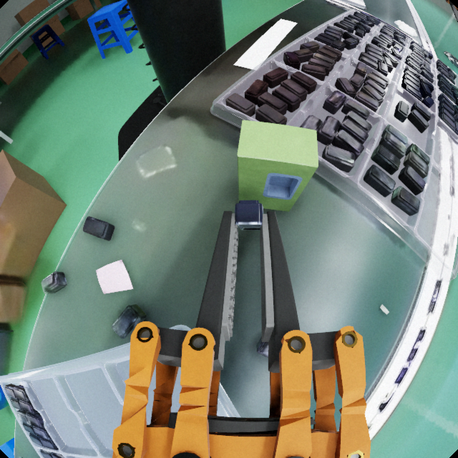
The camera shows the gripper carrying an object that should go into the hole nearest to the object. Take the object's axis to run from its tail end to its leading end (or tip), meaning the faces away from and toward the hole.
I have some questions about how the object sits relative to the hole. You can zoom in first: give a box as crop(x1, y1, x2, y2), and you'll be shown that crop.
crop(180, 110, 330, 260)
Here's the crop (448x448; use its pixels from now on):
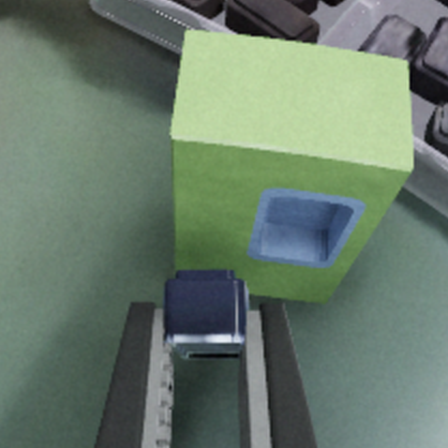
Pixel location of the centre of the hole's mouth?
[301, 232]
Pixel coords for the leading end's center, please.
[210, 283]
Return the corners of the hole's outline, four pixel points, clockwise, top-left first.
[270, 194], [356, 206], [325, 263], [254, 254]
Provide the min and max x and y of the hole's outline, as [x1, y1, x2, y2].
[254, 194, 356, 263]
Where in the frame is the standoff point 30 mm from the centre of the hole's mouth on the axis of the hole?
[289, 379]
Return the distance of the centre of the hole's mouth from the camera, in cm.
13.3 cm
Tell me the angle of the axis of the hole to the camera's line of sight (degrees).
65
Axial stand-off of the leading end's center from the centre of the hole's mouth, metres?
0.0132 m
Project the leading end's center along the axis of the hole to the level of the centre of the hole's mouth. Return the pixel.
[217, 222]
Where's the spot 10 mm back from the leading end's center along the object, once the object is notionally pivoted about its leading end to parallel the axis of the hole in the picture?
[204, 333]
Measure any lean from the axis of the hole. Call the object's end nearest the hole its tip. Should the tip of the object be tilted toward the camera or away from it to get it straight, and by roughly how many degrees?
Away from the camera, 7°
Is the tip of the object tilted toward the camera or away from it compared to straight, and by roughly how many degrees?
Toward the camera, 7°
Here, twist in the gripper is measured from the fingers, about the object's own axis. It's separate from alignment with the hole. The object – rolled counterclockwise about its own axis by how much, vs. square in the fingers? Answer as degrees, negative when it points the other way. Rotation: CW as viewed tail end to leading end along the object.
6
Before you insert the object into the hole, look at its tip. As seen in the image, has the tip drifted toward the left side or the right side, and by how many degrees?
The left side, 6 degrees
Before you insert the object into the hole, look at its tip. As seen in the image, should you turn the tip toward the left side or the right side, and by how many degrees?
The right side, 6 degrees
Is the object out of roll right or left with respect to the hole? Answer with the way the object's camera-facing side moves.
Left
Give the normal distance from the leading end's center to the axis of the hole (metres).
0.0168
